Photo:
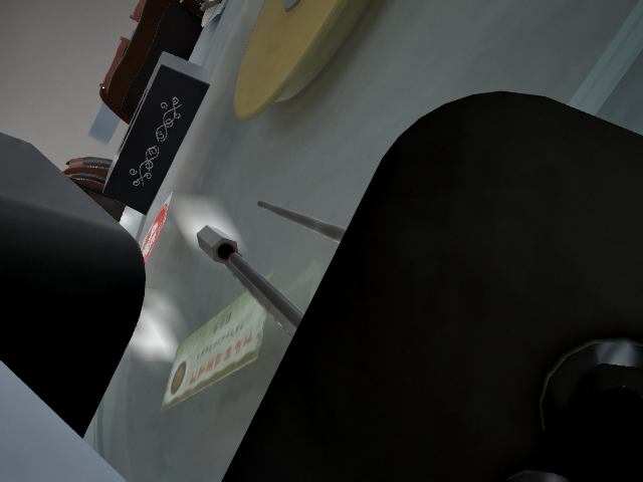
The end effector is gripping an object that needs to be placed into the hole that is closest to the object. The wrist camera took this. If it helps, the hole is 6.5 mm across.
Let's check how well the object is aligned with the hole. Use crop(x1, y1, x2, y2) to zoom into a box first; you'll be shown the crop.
crop(180, 190, 290, 300)
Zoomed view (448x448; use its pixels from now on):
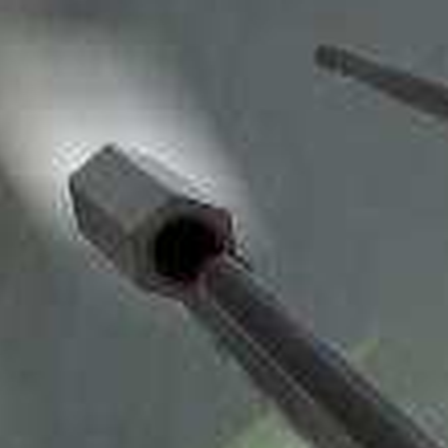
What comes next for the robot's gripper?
Tilt the object's back end 8 deg to the left and 10 deg toward the top of the picture, pivoting on its leading end. Then push it straight in.
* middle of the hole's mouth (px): (185, 250)
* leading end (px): (216, 273)
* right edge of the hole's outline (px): (218, 248)
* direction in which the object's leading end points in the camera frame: [-0.46, -0.31, 0.84]
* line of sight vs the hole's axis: 15 deg
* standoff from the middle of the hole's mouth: 14.8 mm
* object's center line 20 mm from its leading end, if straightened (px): (265, 313)
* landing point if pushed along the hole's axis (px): (184, 247)
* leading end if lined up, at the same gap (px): (217, 276)
